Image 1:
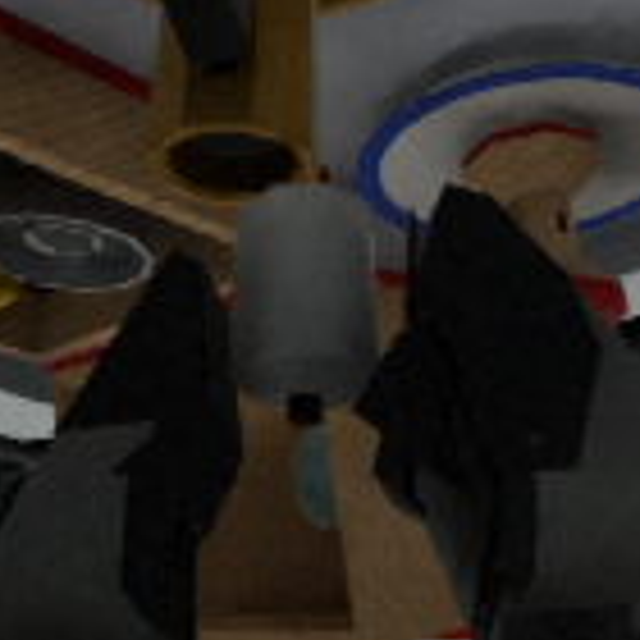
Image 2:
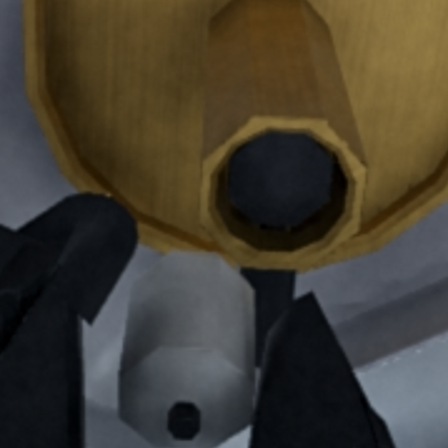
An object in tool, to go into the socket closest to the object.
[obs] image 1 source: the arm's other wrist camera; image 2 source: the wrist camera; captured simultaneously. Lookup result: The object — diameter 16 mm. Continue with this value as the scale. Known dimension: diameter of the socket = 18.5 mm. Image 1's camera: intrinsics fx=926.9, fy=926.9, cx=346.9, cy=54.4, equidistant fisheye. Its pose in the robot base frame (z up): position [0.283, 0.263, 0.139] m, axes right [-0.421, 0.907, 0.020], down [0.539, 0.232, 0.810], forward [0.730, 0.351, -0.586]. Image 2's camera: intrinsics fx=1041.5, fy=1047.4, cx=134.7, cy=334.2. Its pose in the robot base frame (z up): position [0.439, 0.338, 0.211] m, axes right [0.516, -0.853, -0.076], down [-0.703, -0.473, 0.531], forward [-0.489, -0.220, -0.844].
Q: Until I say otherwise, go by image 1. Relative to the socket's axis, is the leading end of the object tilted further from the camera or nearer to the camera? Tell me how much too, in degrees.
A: 5 degrees further

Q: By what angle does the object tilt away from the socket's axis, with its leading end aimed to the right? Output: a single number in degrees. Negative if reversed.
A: 1

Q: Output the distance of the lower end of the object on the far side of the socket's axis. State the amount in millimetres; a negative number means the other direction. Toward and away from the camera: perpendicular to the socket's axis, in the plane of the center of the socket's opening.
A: -11.4

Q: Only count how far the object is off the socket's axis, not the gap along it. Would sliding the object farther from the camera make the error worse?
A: No

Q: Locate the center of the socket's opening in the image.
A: (232, 169)

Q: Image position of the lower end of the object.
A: (306, 213)

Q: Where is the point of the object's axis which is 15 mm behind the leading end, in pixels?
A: (305, 324)

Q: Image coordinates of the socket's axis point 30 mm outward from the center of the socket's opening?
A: (224, 377)

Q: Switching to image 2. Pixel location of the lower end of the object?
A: (192, 295)

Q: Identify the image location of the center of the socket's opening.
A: (281, 196)

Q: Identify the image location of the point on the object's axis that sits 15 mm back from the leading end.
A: (187, 364)

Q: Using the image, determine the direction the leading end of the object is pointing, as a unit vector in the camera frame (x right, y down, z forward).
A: [0.08, -0.60, 0.79]

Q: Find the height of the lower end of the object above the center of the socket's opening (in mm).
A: 12.1

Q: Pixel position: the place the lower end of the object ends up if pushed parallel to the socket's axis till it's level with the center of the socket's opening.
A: (194, 253)

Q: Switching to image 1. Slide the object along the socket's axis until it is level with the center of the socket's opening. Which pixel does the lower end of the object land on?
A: (306, 129)

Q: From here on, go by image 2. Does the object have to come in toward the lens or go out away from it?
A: in

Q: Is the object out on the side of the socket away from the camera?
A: Yes
